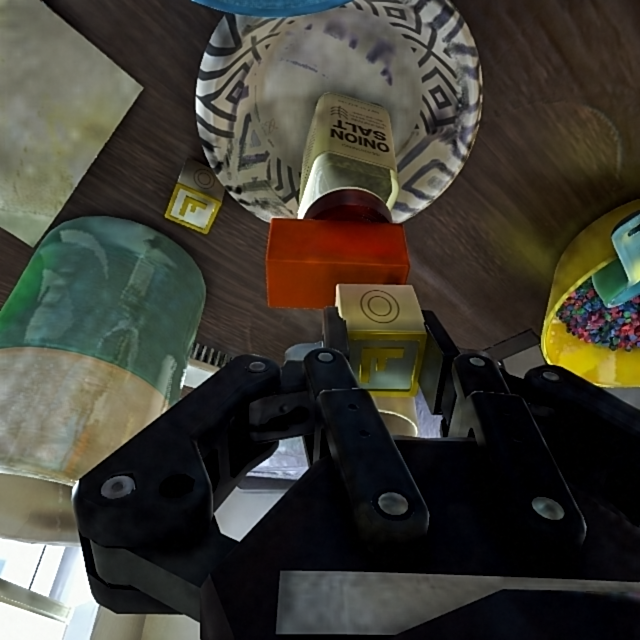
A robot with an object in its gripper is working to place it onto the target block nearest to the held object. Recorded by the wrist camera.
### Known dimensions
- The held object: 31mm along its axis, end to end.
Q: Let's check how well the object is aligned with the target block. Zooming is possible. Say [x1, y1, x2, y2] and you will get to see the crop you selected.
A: [100, 160, 480, 540]
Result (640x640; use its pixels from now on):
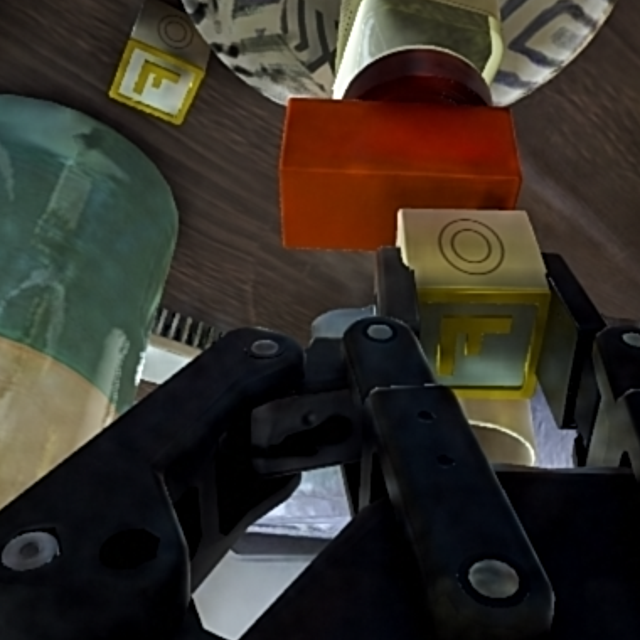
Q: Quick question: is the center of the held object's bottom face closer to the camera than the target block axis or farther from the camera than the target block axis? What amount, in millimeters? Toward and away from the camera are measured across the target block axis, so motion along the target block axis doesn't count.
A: 1.5 mm closer
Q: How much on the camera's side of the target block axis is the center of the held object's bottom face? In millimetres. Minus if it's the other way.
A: 1.5
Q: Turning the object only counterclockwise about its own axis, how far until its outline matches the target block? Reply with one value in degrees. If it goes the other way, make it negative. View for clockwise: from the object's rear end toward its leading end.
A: -0.7
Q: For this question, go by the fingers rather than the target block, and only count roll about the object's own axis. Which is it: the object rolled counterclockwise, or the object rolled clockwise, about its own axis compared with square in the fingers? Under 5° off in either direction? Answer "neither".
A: neither
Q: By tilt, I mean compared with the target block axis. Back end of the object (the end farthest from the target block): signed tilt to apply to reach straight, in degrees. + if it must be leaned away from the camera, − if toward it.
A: 12.3°
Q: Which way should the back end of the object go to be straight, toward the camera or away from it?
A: Away from the camera, by 12.3°.
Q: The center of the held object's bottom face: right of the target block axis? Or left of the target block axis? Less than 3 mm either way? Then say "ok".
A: right
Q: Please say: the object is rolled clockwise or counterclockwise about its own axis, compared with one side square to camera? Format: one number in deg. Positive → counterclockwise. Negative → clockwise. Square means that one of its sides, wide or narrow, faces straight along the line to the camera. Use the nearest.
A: -14.0
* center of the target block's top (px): [397, 216]
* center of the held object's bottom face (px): [456, 260]
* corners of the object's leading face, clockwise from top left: [398, 206], [527, 209], [510, 308], [391, 306]
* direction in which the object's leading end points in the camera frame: [-0.02, -0.59, 0.80]
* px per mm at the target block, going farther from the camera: 2.8
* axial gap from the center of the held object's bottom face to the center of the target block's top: 17.3 mm
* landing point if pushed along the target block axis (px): [452, 209]
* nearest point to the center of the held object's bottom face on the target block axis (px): [398, 267]
